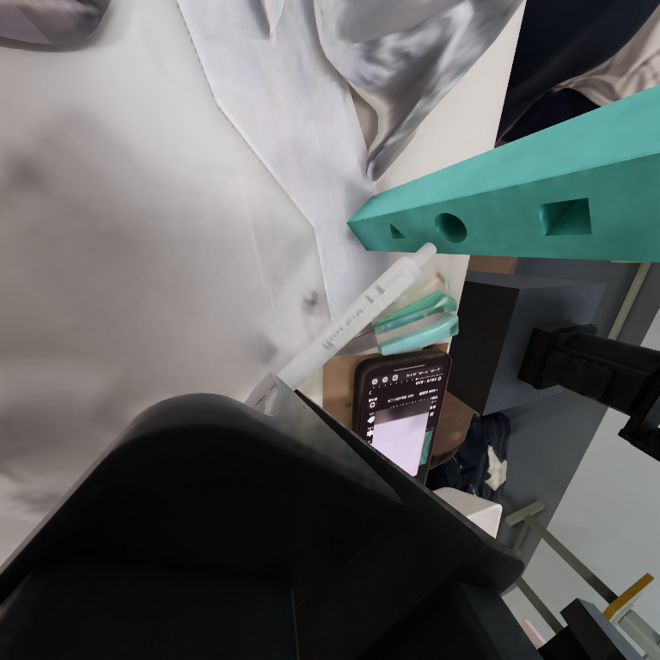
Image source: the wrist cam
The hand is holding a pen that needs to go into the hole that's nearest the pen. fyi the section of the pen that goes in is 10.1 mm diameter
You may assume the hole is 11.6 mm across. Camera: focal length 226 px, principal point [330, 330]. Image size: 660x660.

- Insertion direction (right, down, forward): [0.70, -0.72, 0.00]
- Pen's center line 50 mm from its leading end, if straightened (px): [335, 346]
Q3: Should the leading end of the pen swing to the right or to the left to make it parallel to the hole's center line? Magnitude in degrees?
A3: Left, 3.5°
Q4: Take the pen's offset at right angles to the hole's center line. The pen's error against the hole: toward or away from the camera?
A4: Away
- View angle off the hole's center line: 55.4°
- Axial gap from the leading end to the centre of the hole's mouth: 3.4 mm
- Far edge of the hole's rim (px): [441, 236]
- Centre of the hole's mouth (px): [449, 228]
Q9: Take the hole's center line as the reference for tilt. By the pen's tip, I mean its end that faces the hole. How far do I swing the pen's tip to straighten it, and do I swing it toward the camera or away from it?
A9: 11.3°, away from the camera
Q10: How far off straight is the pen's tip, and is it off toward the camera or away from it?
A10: 11.3°, toward the camera
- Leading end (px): [432, 246]
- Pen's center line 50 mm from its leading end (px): [332, 338]
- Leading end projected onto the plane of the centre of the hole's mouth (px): [439, 239]
